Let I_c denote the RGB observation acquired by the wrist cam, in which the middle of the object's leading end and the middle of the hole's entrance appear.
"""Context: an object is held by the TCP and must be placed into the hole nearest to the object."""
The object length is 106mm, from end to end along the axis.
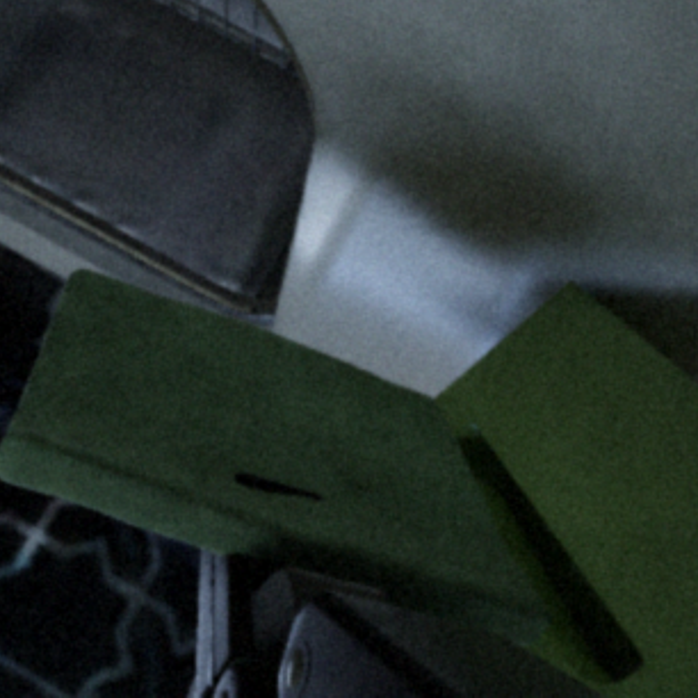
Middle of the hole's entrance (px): (515, 536)
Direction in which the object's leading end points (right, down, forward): [0.89, 0.36, 0.26]
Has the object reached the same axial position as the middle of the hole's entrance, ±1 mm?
No
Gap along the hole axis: 18.6 mm
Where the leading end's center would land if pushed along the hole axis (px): (516, 536)
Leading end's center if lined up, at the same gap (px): (475, 506)
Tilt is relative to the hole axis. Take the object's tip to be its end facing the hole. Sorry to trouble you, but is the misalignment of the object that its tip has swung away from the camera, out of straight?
No
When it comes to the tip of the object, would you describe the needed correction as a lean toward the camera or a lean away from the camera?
Away
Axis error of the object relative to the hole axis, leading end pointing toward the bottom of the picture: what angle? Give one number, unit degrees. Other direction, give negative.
-16
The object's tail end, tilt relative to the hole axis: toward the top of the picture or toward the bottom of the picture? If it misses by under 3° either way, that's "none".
Down
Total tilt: 22°
